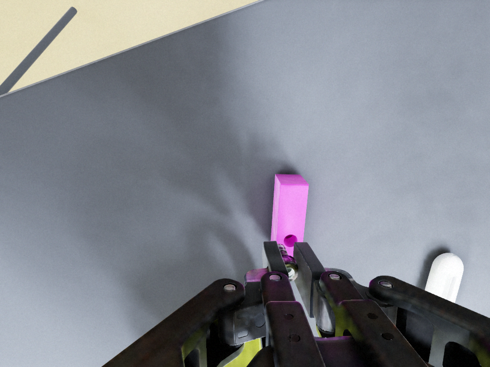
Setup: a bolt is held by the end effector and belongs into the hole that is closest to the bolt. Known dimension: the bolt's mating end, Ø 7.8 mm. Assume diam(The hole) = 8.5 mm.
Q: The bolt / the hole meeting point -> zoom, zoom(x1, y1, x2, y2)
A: zoom(230, 200, 330, 300)
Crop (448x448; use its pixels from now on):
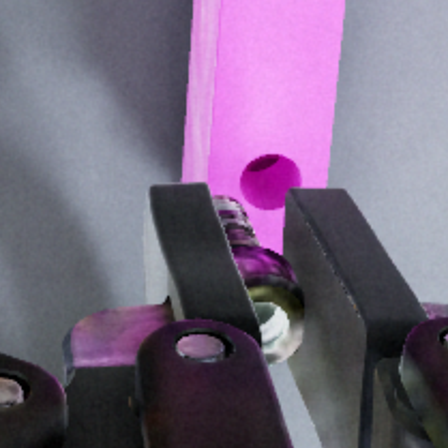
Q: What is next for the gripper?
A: Tilt the bolt's rear end 2 degrees left, pivoting on its leading end. Move the bolt 8 mm right. Then push it straight in.
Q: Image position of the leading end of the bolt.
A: (217, 221)
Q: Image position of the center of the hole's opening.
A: (270, 182)
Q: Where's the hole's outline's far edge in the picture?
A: (279, 208)
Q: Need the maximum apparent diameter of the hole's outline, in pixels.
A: 63
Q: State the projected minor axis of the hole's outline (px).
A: 56
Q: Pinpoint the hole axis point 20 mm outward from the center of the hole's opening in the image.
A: (301, 258)
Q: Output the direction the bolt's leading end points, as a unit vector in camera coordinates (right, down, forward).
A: [-0.09, -0.30, 0.95]
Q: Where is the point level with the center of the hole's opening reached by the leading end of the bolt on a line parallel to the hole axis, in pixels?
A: (212, 202)
